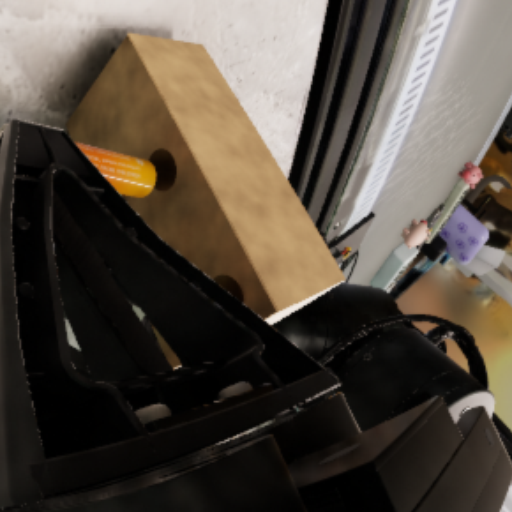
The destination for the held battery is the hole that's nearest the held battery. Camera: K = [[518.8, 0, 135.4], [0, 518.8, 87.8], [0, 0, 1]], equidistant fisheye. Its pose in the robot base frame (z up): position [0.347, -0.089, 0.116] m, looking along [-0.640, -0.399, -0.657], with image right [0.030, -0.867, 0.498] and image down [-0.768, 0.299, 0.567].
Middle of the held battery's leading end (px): (144, 179)
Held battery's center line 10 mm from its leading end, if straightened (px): (114, 181)
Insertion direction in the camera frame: [0.77, 0.05, 0.63]

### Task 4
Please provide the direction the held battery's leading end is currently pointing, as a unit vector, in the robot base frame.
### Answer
[-0.58, -0.81, 0.12]
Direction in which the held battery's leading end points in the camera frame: [0.74, 0.27, 0.61]

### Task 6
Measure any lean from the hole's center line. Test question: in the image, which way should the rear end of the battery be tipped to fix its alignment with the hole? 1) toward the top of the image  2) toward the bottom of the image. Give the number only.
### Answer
2

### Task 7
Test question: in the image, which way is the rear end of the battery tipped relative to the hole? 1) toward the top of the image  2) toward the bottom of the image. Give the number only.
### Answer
1
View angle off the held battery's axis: 49 degrees

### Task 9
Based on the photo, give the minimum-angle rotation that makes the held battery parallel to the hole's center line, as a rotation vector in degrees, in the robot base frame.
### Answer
[6, -3, 10]

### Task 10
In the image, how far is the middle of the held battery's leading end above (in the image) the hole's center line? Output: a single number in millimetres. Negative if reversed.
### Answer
-2

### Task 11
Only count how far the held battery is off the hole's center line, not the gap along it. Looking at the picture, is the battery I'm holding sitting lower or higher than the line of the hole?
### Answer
lower
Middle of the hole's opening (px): (161, 170)
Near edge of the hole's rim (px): (176, 168)
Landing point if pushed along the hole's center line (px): (161, 177)
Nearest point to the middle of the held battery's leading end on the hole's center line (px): (145, 171)

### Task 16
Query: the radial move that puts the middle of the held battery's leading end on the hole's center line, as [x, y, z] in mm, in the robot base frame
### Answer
[1.7, -0.8, -1.2]
